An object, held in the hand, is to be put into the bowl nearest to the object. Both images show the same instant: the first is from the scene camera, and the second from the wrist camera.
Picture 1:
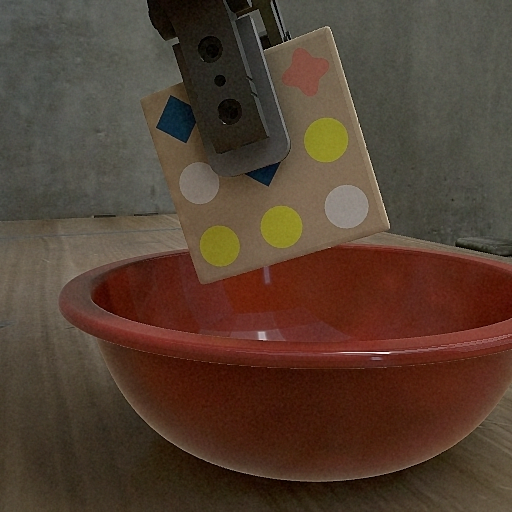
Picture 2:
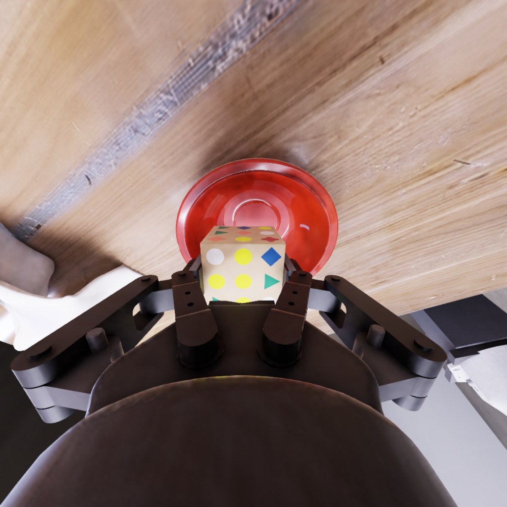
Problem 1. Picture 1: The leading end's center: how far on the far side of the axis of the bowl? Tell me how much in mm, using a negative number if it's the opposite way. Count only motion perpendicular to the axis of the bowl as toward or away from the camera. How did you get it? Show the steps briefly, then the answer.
Picture 1: leading end at (303, 247), bowl at (305, 275)
Picture 2: leading end at (244, 253), bowl at (257, 246)
Let g be the gap along the axis, d the offset away from picture 1's camera, and s the offset to the right in picture 1
s ≈ -0.7 mm
In picture 1 it looks 9.2 mm out along the axis: 0.98 g + 0.2 d = 9.2
In picture 2 it looks -13.1 mm across the axis (right is positive): 1.0 d + 0.04 s = -13.1
Solving: g = 12.1 mm, d = -13.1 mm
Final answer: -13.1
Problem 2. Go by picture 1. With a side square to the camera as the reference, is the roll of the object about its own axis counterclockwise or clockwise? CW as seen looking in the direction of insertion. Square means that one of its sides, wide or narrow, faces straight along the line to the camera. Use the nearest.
Clockwise
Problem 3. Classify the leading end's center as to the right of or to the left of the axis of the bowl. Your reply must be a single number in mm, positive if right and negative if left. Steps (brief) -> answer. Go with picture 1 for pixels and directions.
Leading end at (303, 247), bowl at (305, 275)
Gap along the axis ≈ 12.0 mm
Pushed straight in, it lands at (303, 283)
Its miss has a component of 2.1 px left
Scale that way ≈ 2.95 px/mm
Offset = 2.1 / 2.95 = 0.7 mm
Final answer: -0.7
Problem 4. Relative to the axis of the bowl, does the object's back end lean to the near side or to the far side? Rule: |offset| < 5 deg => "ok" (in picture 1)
ok
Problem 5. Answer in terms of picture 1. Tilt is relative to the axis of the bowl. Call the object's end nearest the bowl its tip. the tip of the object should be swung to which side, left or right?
left
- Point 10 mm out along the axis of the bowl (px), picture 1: (305, 247)
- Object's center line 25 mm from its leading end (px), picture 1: (280, 173)
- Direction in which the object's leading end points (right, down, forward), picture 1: [0.30, 0.95, 0.08]
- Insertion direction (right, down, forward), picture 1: [0.01, 0.99, 0.17]
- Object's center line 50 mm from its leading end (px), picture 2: (243, 277)
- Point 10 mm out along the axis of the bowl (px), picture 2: (257, 252)
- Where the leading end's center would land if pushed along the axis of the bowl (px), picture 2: (244, 246)
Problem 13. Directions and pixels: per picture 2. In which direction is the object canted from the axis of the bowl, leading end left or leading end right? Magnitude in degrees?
Left, 2 deg
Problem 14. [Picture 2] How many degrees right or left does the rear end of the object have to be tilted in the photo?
2° left.
